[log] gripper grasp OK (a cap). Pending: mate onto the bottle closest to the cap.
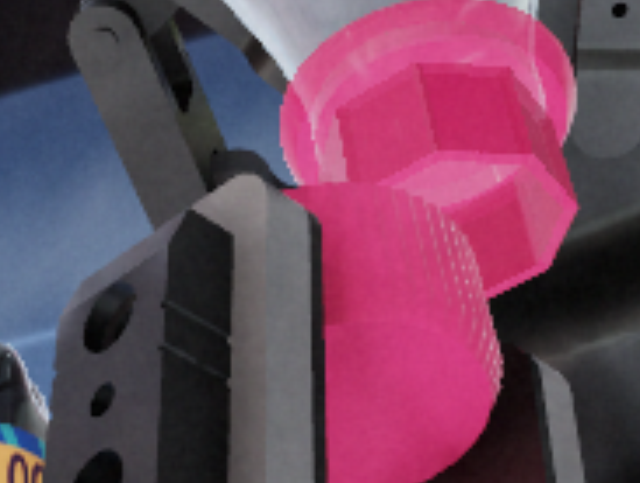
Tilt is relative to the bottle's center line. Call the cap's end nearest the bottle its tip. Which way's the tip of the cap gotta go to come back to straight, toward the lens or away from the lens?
Toward
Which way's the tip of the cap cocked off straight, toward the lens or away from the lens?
Away
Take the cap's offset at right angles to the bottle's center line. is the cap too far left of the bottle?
yes
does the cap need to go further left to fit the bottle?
no
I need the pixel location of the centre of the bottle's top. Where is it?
(455, 235)
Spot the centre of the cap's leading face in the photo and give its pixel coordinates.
(325, 294)
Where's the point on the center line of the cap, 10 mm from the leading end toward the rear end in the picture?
(338, 370)
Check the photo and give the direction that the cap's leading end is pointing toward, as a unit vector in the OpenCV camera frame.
[-0.11, -0.76, 0.64]
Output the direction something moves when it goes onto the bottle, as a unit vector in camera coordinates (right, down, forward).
[-0.12, -0.80, 0.58]
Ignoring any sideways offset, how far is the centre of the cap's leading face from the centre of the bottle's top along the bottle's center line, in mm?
4 mm
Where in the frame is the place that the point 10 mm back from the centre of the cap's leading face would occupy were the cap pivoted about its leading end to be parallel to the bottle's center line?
(339, 375)
